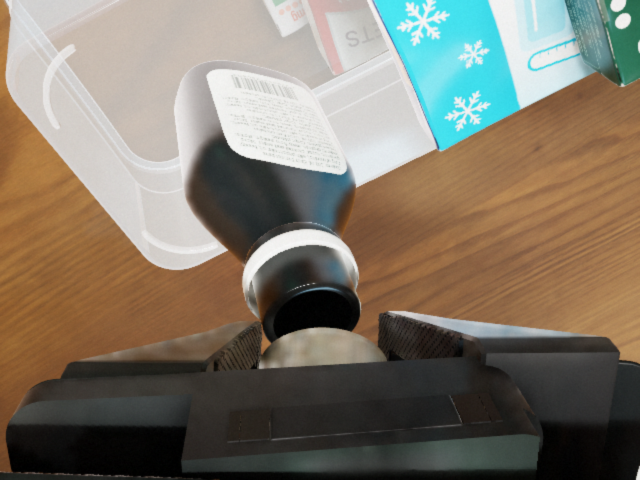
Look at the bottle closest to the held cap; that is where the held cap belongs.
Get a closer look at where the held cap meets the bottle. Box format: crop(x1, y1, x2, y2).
crop(180, 230, 430, 480)
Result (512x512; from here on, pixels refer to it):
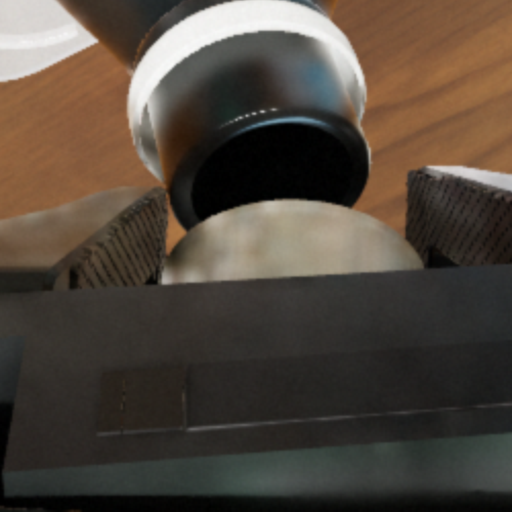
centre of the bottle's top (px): [272, 185]
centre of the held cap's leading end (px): [294, 286]
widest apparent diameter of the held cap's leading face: 264 px
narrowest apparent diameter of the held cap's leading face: 164 px
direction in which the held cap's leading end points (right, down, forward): [0.02, -0.67, 0.74]
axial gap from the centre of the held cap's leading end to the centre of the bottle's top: 11.9 mm
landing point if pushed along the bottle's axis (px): [272, 212]
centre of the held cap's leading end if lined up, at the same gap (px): [295, 258]
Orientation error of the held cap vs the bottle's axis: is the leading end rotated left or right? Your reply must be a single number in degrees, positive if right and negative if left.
15
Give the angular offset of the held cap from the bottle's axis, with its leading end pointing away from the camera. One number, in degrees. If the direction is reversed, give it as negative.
0
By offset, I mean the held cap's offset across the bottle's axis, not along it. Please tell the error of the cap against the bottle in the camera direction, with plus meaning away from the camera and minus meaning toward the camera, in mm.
+4.6 mm
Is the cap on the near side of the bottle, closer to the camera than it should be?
No
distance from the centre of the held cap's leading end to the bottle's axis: 4.7 mm
